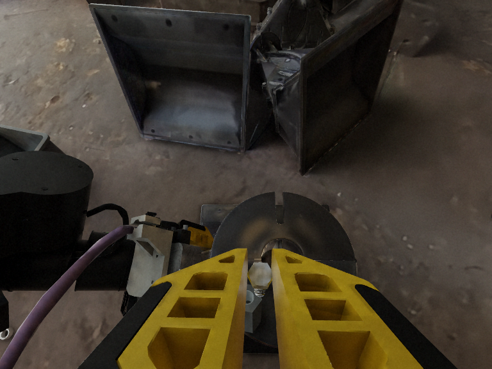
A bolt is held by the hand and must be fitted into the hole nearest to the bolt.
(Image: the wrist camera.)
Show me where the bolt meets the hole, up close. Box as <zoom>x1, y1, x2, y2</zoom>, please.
<zoom>210, 240, 310, 340</zoom>
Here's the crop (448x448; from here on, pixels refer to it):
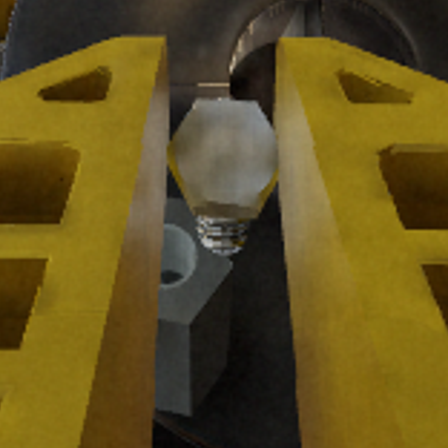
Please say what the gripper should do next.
Tilt the bolt's rear end 5° to the far side, pivoting on its leading end. Shift the bolt 7 mm left and 3 mm to the far side. Then slide it straight in.
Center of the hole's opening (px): (166, 255)
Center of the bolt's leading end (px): (223, 228)
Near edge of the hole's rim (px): (165, 284)
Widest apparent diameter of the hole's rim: 56 px
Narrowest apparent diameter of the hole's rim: 53 px
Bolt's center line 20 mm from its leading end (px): (225, 164)
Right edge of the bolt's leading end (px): (249, 228)
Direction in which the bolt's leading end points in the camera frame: [0.04, 0.67, 0.74]
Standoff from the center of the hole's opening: 17 mm
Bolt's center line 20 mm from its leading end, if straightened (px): (227, 145)
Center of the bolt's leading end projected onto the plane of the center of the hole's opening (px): (220, 284)
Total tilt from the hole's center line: 5°
